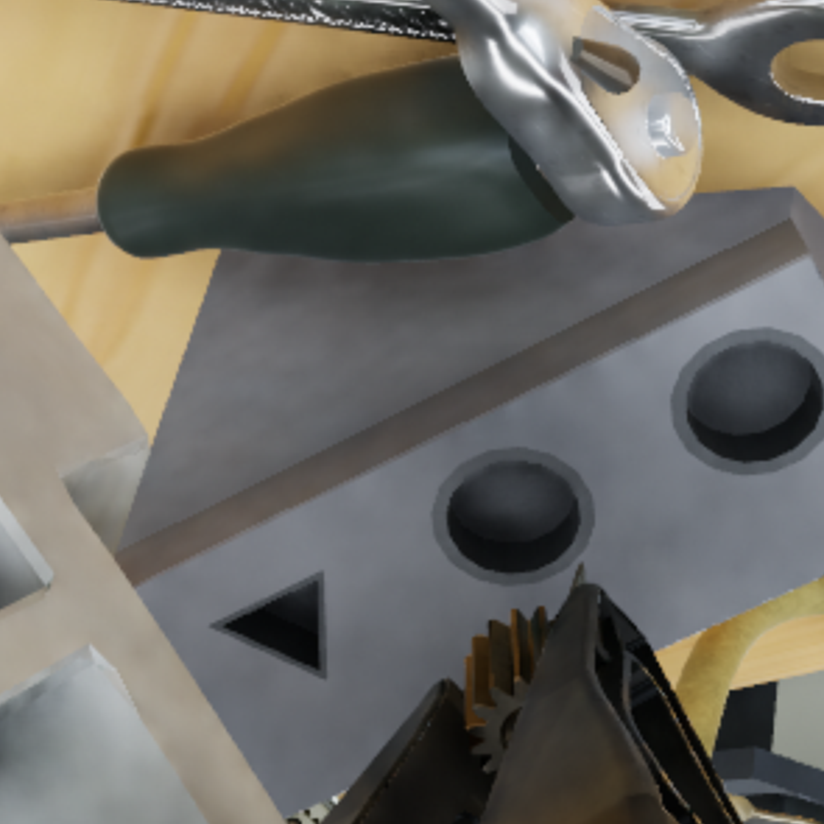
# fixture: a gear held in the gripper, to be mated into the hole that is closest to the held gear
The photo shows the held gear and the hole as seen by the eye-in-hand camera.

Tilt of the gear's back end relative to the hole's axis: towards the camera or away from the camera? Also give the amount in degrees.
1° away

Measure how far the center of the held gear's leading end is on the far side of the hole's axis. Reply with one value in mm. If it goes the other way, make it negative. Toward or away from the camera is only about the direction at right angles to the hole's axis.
+2.8

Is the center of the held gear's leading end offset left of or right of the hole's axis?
right

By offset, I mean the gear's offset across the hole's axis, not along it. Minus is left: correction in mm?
-1.9 mm
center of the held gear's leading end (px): (534, 660)
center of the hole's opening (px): (513, 518)
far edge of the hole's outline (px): (516, 573)
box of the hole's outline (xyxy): [446, 460, 580, 573]
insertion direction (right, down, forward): [-0.02, -0.36, 0.93]
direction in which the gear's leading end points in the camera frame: [-0.03, -0.38, 0.93]
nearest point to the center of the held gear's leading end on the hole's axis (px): (519, 644)
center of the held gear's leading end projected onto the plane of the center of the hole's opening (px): (526, 532)
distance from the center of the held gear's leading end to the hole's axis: 3.3 mm
